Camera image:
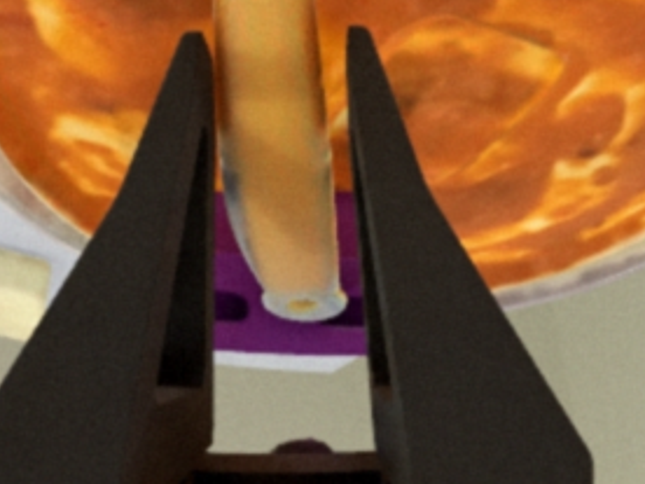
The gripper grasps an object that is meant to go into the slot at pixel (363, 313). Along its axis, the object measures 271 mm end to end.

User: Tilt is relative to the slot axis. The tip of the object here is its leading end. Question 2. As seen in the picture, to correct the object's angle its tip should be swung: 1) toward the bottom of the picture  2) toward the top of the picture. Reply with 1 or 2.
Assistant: 2
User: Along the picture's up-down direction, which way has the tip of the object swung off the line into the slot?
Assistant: Downward
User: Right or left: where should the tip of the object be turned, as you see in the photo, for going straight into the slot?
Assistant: left
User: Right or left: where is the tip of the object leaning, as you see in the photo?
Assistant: right
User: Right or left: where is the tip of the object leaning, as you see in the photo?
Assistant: right
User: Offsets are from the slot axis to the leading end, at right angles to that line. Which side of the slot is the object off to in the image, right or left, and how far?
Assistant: Left, 15.9 mm
